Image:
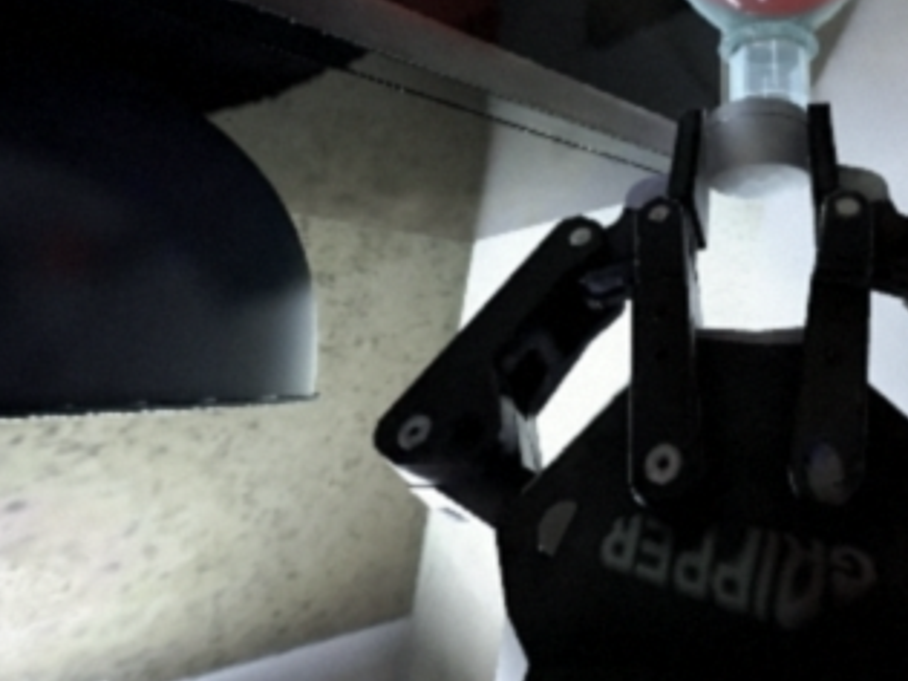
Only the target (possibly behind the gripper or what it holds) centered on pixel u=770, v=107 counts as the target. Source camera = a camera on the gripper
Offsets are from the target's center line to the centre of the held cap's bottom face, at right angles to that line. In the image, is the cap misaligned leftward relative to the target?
Yes

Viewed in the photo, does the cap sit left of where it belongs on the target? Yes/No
Yes

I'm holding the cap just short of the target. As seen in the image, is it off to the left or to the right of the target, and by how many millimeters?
To the left, 4.0 mm

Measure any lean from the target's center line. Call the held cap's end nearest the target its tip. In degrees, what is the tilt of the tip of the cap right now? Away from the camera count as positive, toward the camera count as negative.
+4°

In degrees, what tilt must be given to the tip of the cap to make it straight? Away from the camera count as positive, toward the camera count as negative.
-4°

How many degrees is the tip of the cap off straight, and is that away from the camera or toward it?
4°, away from the camera
